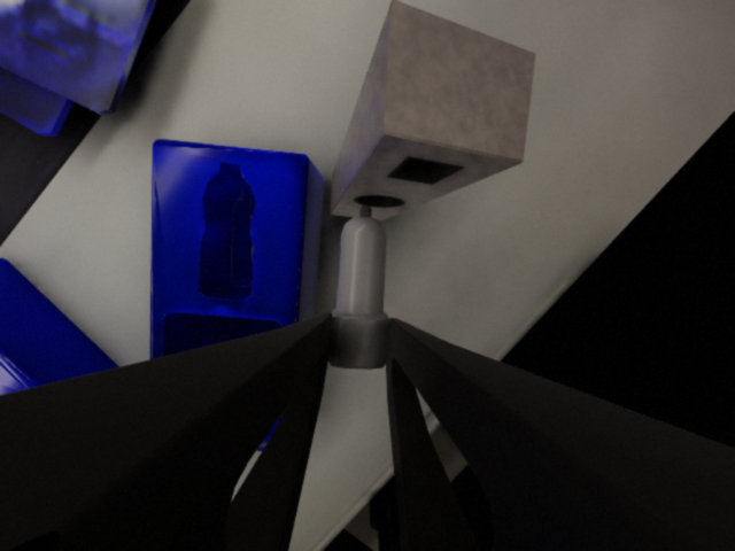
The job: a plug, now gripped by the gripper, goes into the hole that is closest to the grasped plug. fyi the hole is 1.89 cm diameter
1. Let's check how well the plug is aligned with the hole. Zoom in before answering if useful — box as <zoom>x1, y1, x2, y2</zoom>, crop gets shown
<zoom>250, 140, 520, 410</zoom>
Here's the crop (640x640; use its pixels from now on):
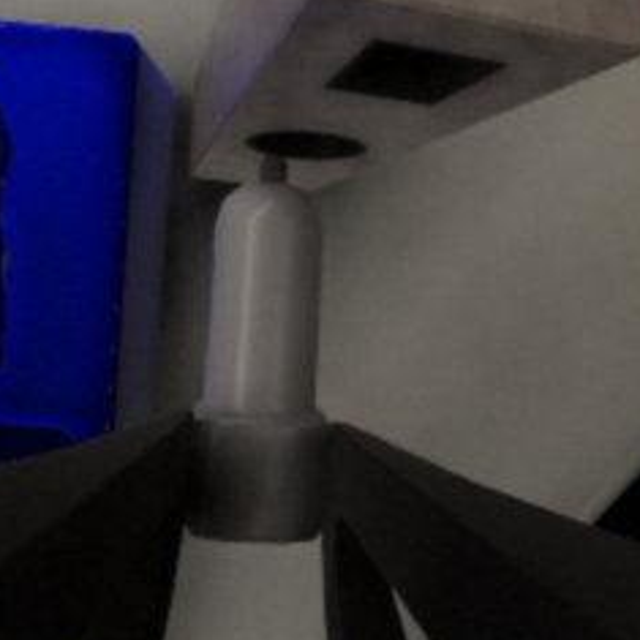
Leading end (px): (274, 155)
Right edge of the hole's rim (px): (358, 150)
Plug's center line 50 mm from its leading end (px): (256, 453)
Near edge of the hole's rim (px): (308, 133)
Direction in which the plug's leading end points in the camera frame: [0.06, -1.00, 0.02]
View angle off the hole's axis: 77 deg
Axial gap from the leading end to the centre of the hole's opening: 3.4 mm
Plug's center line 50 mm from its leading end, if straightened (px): (255, 445)
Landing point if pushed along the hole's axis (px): (275, 134)
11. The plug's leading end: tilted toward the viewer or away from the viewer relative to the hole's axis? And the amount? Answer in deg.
Away, 6 deg
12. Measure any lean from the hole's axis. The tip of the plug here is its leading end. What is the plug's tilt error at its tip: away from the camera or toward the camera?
The tip is off by 6° away from the camera.
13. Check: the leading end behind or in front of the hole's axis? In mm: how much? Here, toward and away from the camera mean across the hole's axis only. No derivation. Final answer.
In front, 7.5 mm
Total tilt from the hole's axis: 6 deg
